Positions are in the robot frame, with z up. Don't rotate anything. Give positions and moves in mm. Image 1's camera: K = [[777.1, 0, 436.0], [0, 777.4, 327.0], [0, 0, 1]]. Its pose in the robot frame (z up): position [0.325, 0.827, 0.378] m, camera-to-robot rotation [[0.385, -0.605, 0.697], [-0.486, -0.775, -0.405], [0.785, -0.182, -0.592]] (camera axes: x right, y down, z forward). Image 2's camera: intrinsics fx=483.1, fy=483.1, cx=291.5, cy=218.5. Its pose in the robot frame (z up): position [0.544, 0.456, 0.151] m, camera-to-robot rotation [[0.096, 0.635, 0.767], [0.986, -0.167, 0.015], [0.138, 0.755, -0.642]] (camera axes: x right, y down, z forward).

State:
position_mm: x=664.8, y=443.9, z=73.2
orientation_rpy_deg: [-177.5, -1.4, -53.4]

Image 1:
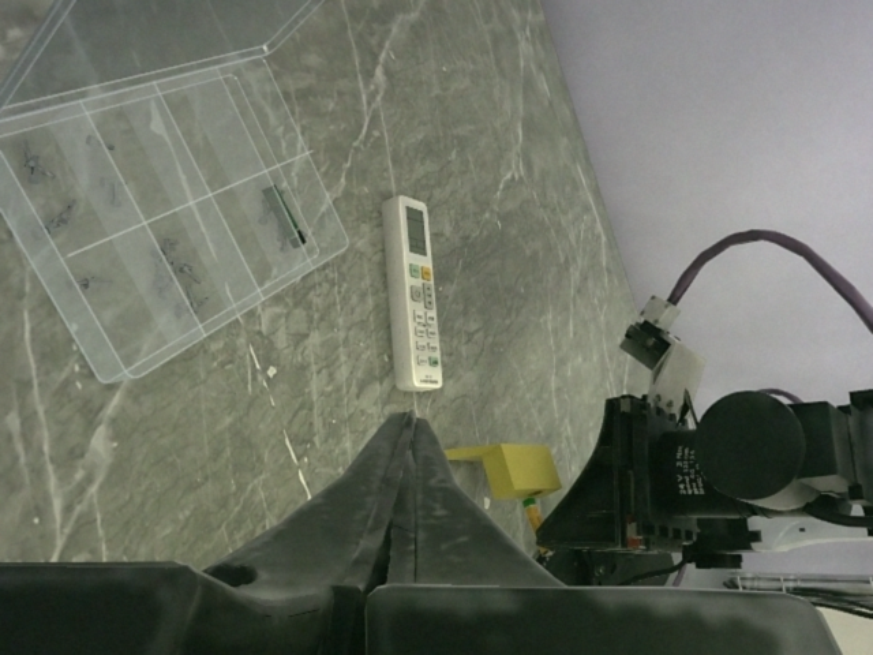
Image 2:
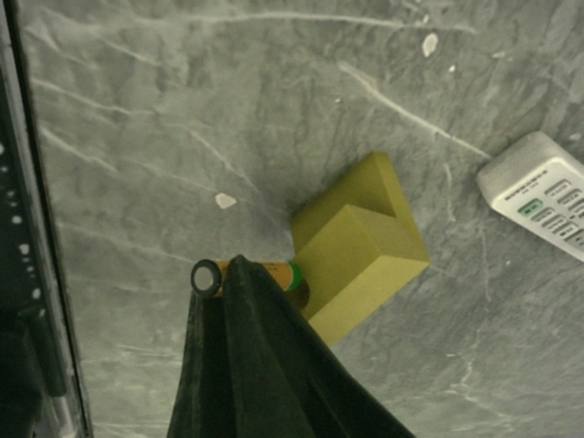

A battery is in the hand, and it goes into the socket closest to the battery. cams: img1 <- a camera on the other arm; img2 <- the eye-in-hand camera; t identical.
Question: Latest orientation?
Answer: [-177.5, -1.4, -53.4]
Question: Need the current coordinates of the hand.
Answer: x=664.8, y=443.9, z=73.2
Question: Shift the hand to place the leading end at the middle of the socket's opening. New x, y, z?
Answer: x=669.7, y=444.1, z=77.7
